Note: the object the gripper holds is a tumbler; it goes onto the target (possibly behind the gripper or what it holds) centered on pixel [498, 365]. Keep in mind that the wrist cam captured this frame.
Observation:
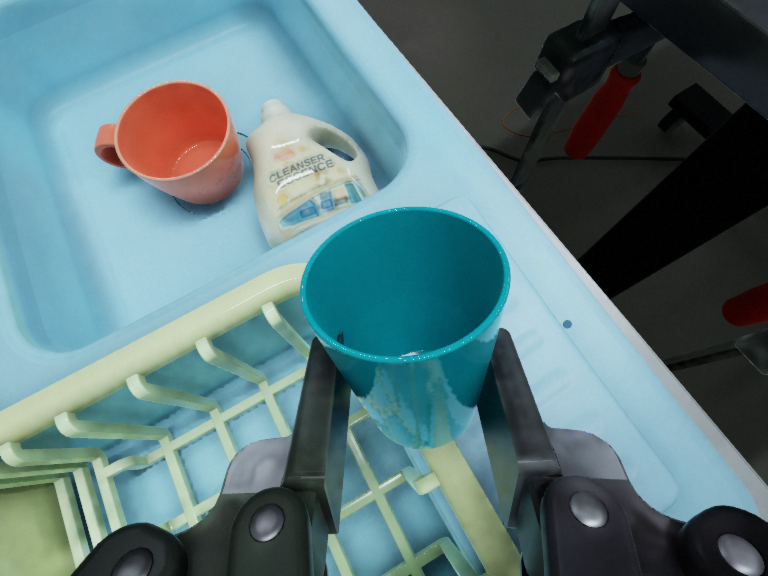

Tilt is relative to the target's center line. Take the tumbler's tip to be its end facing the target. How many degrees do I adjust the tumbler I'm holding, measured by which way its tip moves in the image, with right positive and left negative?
-6°
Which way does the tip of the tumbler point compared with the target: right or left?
Right
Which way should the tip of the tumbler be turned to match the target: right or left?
Left
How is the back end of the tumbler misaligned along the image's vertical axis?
Tilted up
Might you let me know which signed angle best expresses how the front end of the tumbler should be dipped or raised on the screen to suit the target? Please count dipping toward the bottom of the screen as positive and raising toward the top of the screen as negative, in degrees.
-23°
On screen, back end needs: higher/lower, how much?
Lower, 23°
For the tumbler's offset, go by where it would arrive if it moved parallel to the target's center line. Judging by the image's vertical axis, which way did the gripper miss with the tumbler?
Down
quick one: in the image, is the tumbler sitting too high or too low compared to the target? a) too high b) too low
b
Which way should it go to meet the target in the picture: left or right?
Right
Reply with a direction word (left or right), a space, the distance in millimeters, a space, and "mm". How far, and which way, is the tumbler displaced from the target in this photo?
left 26.2 mm
